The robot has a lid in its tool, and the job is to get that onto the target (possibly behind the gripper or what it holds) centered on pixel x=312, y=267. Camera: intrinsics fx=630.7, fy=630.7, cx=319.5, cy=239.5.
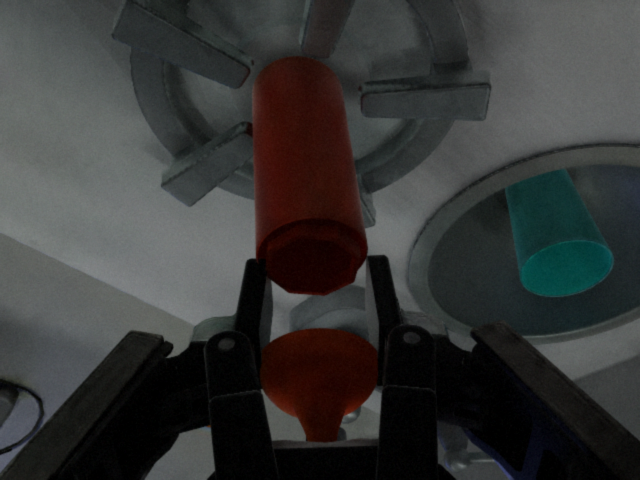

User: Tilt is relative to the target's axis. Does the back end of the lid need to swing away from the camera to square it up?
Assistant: Yes
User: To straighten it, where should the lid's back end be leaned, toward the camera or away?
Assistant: It should be leaned away from the camera.
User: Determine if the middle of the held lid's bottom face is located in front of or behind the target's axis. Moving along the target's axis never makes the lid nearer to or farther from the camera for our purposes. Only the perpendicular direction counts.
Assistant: Behind
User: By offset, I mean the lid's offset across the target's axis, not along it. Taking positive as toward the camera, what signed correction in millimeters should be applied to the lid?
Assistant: +11.1 mm
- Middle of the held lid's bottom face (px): (318, 364)
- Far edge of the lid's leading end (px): (318, 398)
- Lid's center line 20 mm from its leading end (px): (318, 428)
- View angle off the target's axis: 50.7°
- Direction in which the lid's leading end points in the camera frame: [0.00, -0.69, 0.72]
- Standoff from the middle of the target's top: 26.9 mm
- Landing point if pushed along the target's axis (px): (318, 289)
